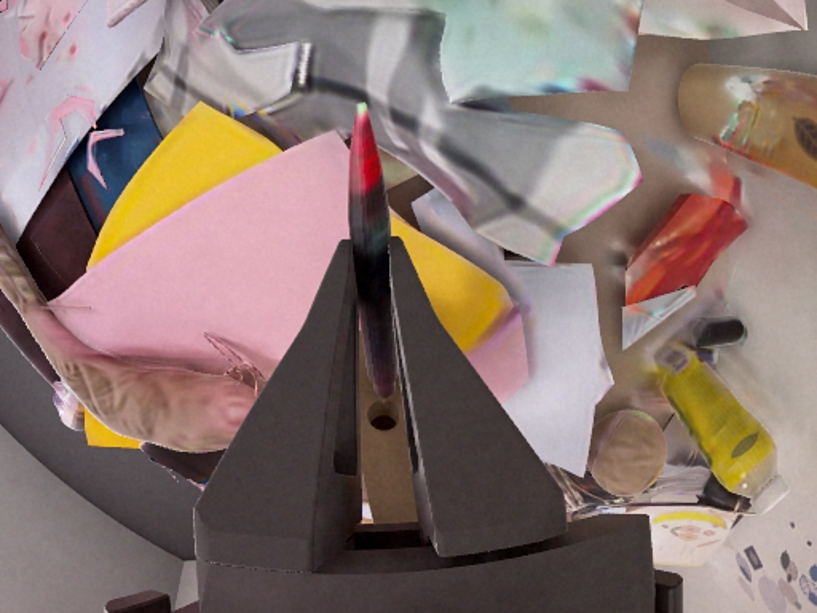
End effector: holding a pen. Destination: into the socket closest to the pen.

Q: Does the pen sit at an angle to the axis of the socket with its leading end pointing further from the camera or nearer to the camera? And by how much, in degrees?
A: Nearer, 13°
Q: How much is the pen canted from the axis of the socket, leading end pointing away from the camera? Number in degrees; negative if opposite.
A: -13
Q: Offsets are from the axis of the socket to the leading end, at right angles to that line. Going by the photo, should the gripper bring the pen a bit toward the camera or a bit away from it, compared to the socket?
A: A bit toward the camera, 8.0 mm.
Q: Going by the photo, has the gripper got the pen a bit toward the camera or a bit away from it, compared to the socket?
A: A bit away from the camera, 8.0 mm.
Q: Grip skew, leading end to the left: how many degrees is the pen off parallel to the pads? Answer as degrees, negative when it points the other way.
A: 0
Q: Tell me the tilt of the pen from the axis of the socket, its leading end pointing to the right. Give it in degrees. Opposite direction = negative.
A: 4
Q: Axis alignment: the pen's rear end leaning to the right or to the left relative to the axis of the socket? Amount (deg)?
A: Left, 4°
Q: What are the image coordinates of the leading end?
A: [385, 396]
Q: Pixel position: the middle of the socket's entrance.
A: [383, 415]
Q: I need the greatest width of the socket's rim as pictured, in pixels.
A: 33 px
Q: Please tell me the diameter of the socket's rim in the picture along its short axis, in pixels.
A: 31 px
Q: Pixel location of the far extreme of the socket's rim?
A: [383, 399]
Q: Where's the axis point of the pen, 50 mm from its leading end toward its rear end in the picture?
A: [377, 315]
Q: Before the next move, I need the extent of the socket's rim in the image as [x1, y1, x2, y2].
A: [367, 399, 399, 430]
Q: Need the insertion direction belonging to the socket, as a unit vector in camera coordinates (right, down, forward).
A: [-0.06, 0.53, 0.84]
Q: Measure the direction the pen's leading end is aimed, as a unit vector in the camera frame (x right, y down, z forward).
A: [0.01, 0.71, 0.70]
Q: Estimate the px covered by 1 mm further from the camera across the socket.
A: 2.3
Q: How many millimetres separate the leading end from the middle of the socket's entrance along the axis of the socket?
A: Hard to tell at this size: probably 0 to 9 mm. A closer look would settle it.
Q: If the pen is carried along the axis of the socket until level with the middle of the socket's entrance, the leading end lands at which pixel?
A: [385, 397]
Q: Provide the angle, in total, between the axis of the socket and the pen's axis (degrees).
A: 14°
